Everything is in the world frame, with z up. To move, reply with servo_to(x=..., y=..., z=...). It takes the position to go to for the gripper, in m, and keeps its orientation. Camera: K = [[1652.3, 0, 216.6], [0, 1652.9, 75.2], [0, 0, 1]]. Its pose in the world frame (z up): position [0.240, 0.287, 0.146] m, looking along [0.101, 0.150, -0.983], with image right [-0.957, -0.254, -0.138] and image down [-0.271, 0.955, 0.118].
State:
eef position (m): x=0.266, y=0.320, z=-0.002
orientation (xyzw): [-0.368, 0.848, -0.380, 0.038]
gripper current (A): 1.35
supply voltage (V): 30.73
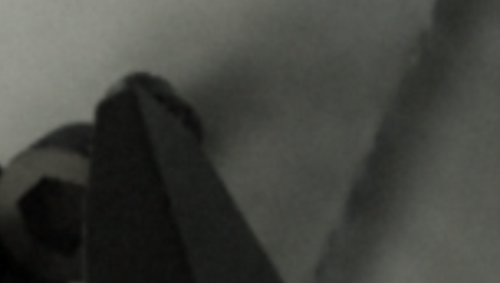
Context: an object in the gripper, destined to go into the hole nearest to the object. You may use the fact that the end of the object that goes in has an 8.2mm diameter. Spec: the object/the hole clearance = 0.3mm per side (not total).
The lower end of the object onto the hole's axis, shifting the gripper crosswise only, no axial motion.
servo_to(x=0.269, y=0.320, z=-0.002)
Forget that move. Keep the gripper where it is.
servo_to(x=0.266, y=0.320, z=-0.002)
